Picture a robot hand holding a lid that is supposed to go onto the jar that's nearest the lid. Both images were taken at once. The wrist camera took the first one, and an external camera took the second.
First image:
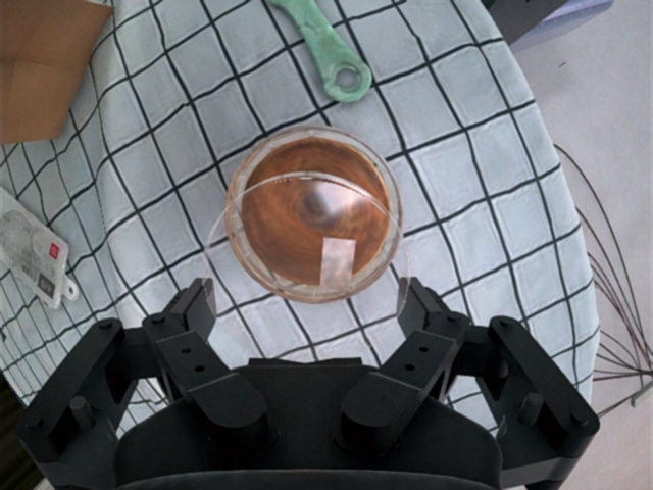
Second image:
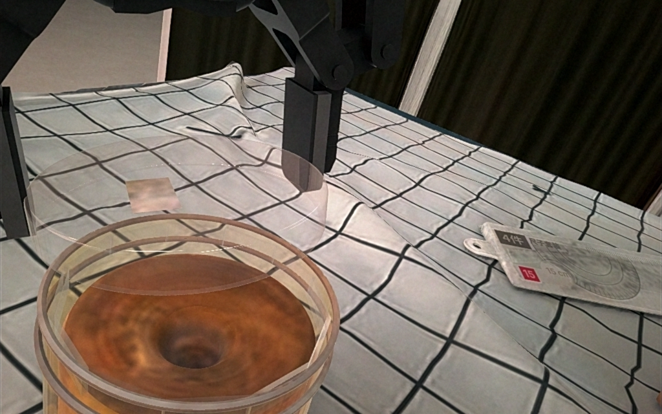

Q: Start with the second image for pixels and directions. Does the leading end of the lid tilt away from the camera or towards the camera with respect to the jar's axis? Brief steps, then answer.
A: If it were straight, the lid would be seen about 59° from end-on
It's seen about 63° from end-on
Its rear end leans 63 - 59 = 4° away from the camera, so its leading end points towards the camera
Final answer: Towards
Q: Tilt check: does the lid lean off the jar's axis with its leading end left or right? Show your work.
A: Leading end at [189, 213]
10 mm back along its center line: [188, 184]
If it were straight, that would be at [194, 185]
The difference has a component of 5.9 px left
At about 3.42 px/mm, that's 5.9 / 3.42 = 1.7 mm
Its rear end leans asin(1.7 / 10) = 10° that way, so its leading end points right
Final answer: Right
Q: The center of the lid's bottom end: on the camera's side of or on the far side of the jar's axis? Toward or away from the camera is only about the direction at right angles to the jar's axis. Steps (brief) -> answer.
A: Leading end at [189, 213], jar at [203, 286]
Gap along the axis ≈ 11.8 mm
Pushed straight on, it lands at [185, 244]
Its miss has a component of 40.1 px away from the camera
Scale that way ≈ 1.95 px/mm
Offset = 40.1 / 1.95 = 20.6 mm
Final answer: Far side
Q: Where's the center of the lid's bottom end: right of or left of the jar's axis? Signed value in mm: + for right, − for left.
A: -7.4
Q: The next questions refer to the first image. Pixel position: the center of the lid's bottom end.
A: [306, 272]
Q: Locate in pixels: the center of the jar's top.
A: [311, 217]
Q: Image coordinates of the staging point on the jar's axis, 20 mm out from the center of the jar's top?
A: [304, 225]
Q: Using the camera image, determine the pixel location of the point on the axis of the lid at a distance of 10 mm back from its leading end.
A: [306, 282]
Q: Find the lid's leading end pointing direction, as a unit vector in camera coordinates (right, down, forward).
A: [-0.05, -0.33, 0.94]
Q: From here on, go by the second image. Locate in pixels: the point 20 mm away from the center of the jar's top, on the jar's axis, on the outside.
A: [213, 229]
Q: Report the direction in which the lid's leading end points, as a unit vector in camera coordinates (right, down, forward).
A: [-0.08, 0.90, 0.44]
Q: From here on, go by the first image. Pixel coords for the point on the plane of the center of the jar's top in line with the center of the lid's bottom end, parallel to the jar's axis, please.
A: [310, 264]
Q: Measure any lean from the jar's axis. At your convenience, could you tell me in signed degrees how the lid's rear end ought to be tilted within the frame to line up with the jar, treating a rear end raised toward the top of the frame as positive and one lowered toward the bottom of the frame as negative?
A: +7°
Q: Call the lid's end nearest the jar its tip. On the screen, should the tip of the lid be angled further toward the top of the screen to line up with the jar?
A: No
